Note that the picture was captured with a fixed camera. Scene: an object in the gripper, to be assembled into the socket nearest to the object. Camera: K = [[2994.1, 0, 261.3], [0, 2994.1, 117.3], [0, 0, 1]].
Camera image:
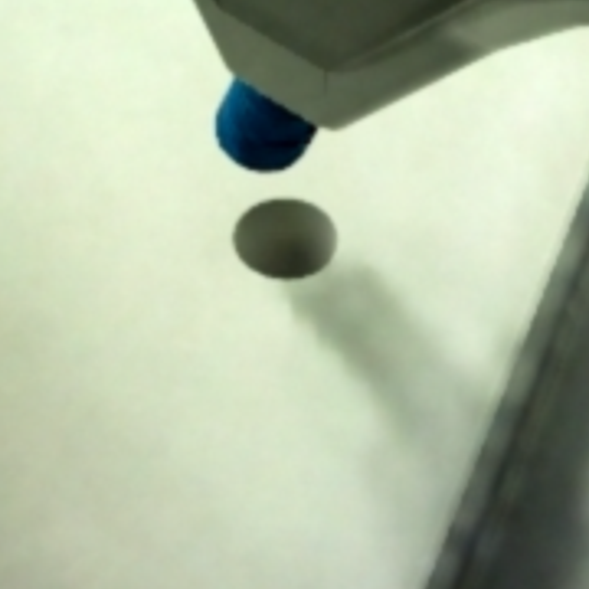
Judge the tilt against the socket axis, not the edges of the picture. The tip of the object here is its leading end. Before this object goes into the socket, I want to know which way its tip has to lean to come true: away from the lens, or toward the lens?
Toward the lens
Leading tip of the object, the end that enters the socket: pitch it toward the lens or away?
Toward the lens
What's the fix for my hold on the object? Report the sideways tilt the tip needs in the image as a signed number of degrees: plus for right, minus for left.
13°
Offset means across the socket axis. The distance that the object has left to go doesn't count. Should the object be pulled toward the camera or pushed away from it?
pulled
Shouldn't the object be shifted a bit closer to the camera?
Yes
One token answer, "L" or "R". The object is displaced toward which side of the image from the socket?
L
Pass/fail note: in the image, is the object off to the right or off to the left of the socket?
Off to the left
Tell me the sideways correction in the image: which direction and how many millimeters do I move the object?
Right, 2.3 mm
